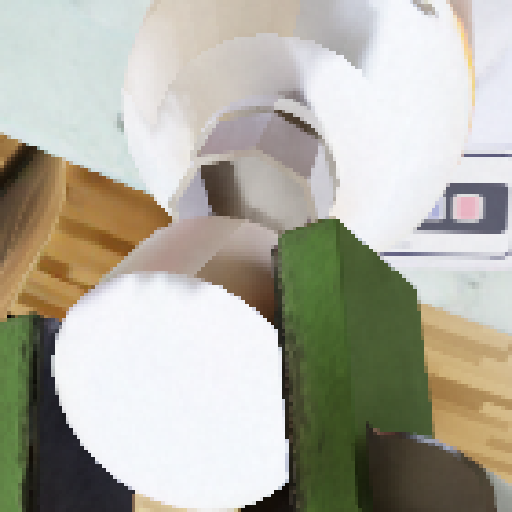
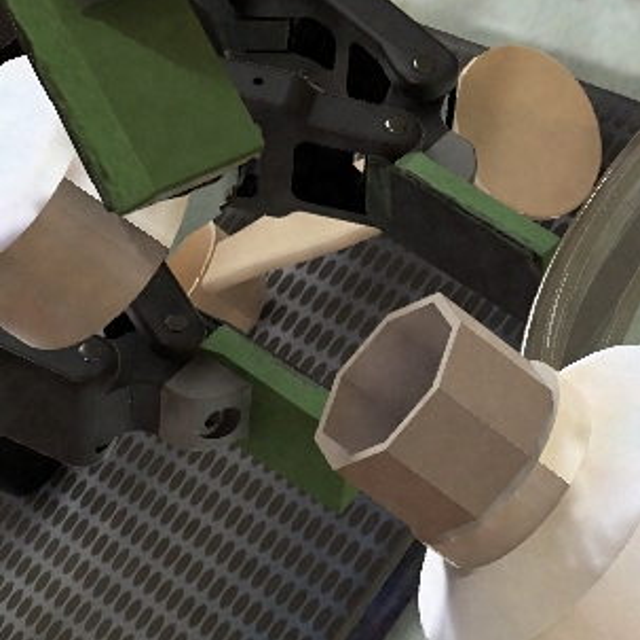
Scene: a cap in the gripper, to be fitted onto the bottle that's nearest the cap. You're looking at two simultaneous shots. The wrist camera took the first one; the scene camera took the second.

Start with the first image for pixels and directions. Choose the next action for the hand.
Tilt the cap's tail end 9 degrees right and 2 degrees away from the camera, pivoting on its leading end. Shift the cap 4 mm left and 7 mm away from the camera. Then guide it straight on.

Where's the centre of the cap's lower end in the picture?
(228, 330)

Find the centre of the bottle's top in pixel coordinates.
(244, 220)

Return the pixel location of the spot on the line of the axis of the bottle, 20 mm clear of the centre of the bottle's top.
(221, 277)

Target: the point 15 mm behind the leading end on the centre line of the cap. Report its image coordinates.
(187, 384)

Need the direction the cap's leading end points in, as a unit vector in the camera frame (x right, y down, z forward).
[0.36, -0.27, 0.89]

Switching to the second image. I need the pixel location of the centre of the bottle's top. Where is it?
(385, 380)

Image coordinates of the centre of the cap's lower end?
(99, 235)

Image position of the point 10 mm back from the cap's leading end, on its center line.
(42, 197)

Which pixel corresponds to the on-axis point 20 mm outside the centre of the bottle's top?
(273, 296)

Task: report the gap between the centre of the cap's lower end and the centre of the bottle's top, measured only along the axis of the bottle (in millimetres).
43

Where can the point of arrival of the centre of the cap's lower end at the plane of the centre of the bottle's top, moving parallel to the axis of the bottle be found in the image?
(344, 416)

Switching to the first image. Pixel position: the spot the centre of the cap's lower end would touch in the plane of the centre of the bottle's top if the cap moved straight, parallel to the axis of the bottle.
(277, 195)
